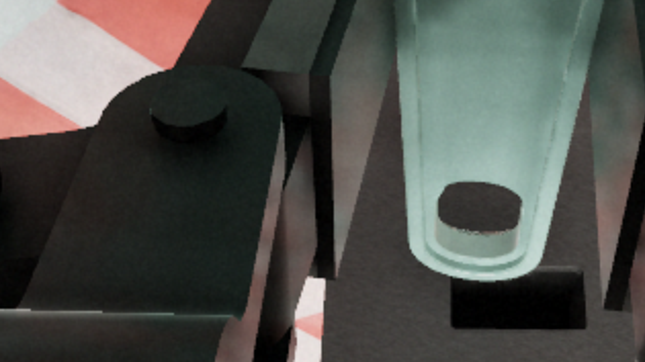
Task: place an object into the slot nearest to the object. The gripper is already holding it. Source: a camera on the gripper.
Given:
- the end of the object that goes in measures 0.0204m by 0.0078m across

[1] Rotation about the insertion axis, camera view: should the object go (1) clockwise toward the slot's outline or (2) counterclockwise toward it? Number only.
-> 2
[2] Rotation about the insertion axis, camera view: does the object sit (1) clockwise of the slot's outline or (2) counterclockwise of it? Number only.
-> 1
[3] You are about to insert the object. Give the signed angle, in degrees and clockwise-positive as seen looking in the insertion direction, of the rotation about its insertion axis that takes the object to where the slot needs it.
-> -6°
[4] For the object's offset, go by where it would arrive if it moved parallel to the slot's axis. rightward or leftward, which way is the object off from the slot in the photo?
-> leftward
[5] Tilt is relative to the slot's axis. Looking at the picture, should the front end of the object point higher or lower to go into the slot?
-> higher
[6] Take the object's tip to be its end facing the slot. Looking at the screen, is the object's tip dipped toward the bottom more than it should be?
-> Yes
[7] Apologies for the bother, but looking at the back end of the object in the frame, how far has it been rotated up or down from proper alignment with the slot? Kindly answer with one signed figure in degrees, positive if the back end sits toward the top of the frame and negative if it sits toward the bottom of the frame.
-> +12°
